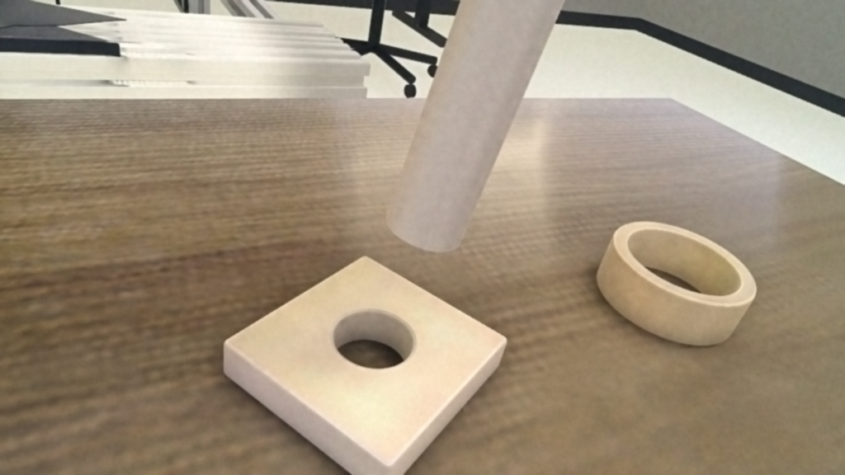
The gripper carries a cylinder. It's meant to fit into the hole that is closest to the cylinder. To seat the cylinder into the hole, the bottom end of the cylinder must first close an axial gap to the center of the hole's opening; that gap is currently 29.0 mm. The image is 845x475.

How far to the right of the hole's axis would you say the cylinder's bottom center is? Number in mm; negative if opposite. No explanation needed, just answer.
5

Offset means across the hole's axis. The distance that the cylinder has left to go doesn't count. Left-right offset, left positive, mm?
-5 mm

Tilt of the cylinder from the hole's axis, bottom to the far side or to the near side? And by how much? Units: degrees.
near side, 5°

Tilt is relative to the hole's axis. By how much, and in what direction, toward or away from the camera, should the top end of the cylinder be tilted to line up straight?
5° toward the camera

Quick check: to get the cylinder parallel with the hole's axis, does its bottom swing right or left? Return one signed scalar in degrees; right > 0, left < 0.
8

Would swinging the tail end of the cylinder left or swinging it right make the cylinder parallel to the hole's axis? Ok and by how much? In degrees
left, 8°
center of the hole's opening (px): (373, 337)
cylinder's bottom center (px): (422, 230)
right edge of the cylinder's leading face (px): (459, 243)
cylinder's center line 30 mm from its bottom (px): (482, 77)
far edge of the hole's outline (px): (379, 311)
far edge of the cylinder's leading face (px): (424, 213)
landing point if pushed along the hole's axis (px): (398, 342)
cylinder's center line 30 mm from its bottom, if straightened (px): (456, 74)
